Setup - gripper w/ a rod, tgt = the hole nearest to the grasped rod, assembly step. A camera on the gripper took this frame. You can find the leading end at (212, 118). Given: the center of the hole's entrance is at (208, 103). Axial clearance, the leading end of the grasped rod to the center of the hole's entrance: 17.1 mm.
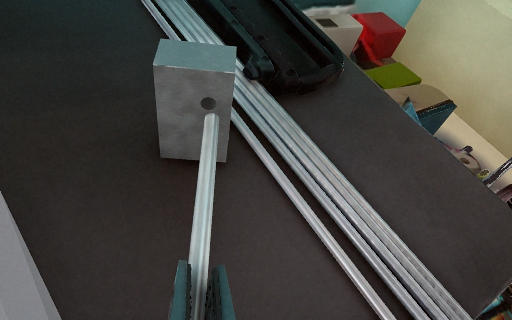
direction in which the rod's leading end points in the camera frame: [-0.02, -0.72, 0.69]
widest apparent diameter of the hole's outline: 16 px
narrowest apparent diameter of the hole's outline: 13 px

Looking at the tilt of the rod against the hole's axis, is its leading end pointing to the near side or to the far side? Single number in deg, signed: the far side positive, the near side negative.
+1
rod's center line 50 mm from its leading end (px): (207, 165)
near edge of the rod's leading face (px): (212, 113)
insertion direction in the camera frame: [-0.01, -0.73, 0.68]
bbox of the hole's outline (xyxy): [200, 97, 216, 110]
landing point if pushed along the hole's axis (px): (213, 104)
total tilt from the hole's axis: 1 degree
